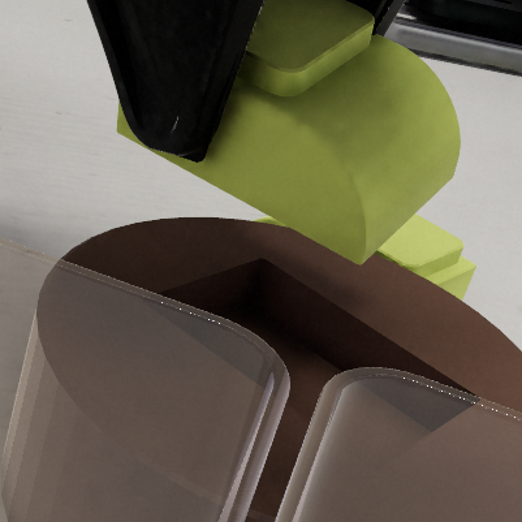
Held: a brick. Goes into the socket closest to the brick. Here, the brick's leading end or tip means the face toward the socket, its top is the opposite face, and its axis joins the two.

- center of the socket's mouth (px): [312, 349]
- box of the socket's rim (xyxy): [139, 257, 482, 468]
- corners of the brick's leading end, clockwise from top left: [114, 132], [227, 63], [454, 177], [360, 267]
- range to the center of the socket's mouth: 19.1 cm
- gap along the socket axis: 24.8 mm
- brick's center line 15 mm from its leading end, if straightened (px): [313, 72]
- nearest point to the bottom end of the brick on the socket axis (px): [358, 218]
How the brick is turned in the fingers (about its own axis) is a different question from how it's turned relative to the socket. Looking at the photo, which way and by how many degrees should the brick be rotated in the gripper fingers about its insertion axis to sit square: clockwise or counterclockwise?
clockwise, 12°
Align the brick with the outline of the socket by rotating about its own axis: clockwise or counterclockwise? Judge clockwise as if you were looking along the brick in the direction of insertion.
clockwise
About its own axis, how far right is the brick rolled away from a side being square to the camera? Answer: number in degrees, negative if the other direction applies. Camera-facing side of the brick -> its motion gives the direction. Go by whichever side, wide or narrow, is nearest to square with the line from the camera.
-27
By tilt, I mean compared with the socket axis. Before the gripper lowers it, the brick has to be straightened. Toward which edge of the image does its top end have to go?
Right
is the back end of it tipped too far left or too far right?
left
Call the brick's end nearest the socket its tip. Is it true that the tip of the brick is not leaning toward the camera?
Yes
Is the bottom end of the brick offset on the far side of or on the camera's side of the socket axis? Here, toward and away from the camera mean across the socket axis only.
far side
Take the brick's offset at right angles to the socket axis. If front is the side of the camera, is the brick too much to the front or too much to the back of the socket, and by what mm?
Too much to the back, 16.0 mm.
